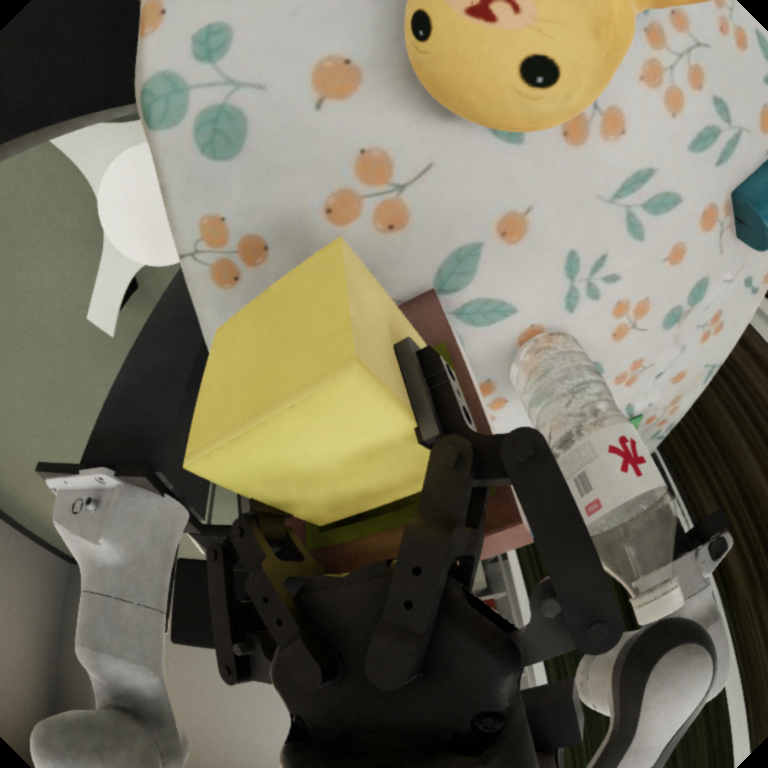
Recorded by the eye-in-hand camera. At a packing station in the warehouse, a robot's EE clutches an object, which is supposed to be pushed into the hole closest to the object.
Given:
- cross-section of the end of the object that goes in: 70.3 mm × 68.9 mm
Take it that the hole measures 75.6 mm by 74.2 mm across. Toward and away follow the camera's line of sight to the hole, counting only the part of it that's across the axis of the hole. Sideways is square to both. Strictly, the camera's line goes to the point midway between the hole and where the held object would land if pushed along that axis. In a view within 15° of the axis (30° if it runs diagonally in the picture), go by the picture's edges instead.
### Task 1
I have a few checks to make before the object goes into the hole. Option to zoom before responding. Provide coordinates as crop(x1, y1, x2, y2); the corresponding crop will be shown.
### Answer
crop(230, 250, 670, 690)
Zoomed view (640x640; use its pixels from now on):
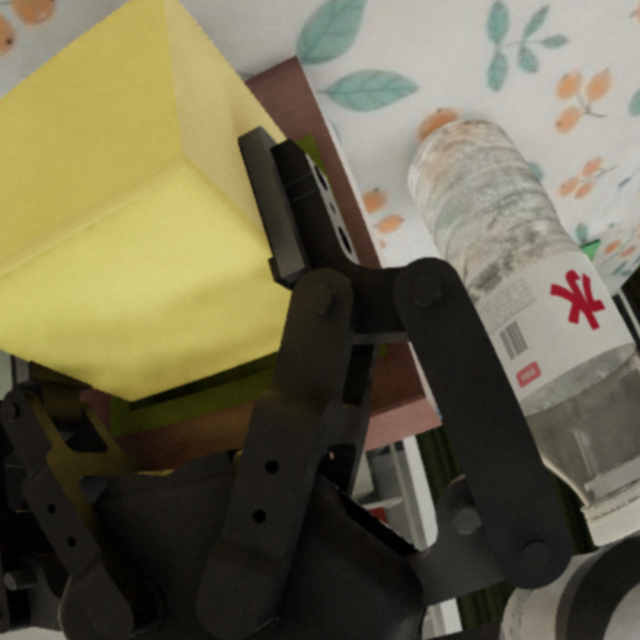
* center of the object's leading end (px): (213, 267)
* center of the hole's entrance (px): (218, 279)
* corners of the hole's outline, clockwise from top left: (126, 236), (297, 156), (353, 339), (129, 412)
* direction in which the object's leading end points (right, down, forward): [0.53, 0.51, 0.68]
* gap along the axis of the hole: 10.7 mm
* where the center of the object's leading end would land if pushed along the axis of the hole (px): (228, 283)
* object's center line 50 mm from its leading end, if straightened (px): (114, 172)
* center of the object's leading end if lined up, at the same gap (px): (201, 264)
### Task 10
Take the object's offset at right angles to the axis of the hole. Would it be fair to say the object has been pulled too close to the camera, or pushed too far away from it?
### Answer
pulled
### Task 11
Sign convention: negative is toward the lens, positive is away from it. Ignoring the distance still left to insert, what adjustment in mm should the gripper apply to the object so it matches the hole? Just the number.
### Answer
4.6
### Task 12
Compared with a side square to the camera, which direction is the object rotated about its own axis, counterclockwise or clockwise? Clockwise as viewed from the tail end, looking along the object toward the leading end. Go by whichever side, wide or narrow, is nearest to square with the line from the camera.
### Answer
clockwise
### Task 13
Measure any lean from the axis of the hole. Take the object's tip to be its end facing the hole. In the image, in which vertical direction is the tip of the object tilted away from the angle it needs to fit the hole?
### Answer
Up
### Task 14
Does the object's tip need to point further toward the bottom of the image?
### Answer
Yes
